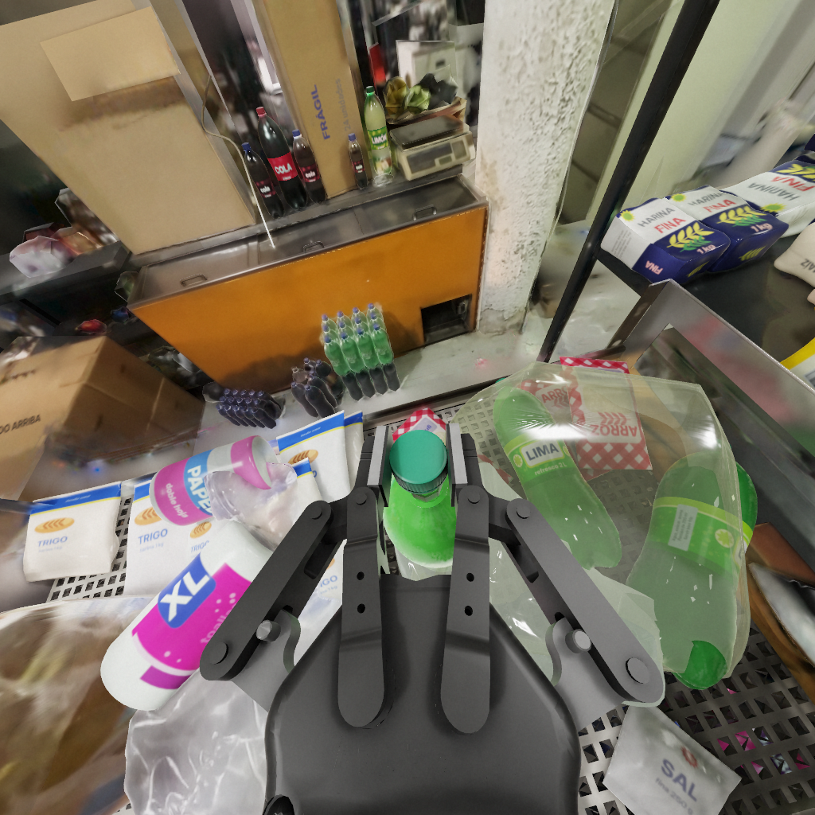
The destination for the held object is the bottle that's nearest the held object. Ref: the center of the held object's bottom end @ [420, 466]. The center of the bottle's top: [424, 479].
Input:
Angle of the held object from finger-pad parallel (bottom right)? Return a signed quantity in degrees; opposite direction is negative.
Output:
2
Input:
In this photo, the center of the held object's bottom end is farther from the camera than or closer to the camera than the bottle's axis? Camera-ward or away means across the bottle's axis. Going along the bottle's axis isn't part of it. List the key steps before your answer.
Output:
Bottom at [420, 466], bottle at [424, 479]
Gap along the axis ≈ 45.8 mm
Pushed straight on, it lands at [426, 488]
Its miss has a component of 9.8 px closer to the camera
Scale that way ≈ 1.41 px/mm
Offset = 9.8 / 1.41 = 7.0 mm
Final answer: closer
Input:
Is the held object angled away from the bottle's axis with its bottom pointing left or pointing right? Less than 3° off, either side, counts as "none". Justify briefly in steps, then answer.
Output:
Bottom at [420, 466]
10 mm back along its center line: [418, 459]
If it were straight, that would be at [418, 459]
The difference has a component of 0.3 px right
At about 1.89 px/mm, that's 0.3 / 1.89 = 0.2 mm
Its rear end leans asin(0.2 / 10) = 1° that way, so its bottom points left
Final answer: none
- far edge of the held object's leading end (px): [413, 441]
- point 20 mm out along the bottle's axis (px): [421, 469]
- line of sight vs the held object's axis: 21°
